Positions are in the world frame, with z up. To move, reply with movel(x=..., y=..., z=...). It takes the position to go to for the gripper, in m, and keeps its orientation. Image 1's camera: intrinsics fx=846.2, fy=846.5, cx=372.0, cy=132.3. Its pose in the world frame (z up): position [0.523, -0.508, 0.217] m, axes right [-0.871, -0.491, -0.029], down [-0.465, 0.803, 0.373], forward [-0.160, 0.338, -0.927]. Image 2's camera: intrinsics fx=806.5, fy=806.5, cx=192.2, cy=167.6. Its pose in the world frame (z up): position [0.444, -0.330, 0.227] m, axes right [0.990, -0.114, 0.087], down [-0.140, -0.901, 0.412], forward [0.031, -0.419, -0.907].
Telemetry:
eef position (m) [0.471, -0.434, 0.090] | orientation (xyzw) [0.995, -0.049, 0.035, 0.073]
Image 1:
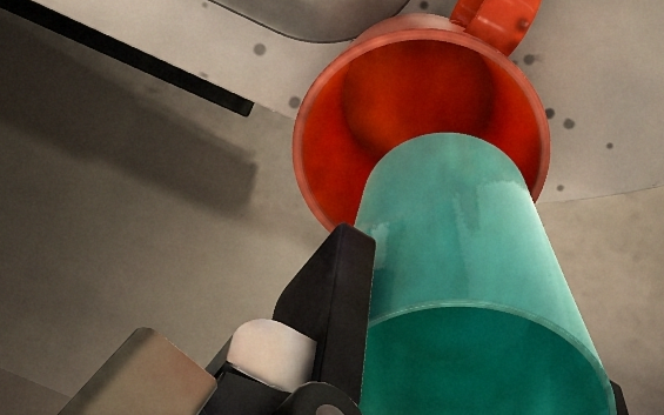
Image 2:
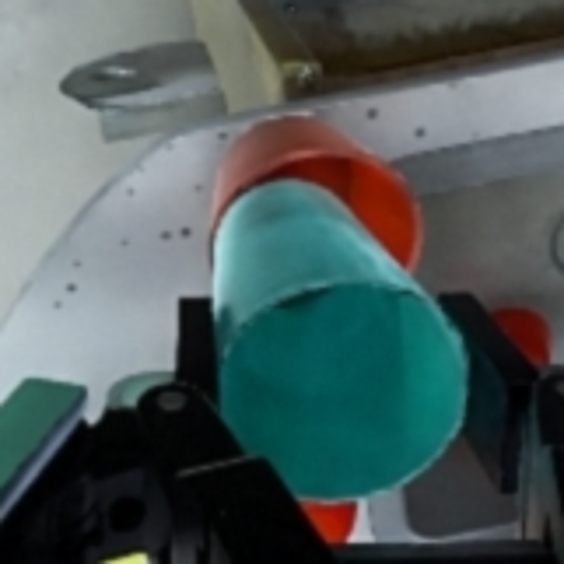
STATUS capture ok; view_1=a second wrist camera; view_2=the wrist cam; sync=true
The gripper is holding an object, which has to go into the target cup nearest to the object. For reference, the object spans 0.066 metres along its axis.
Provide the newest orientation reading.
[0.995, -0.049, 0.035, 0.073]
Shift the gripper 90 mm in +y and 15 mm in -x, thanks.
movel(x=0.456, y=-0.344, z=0.090)
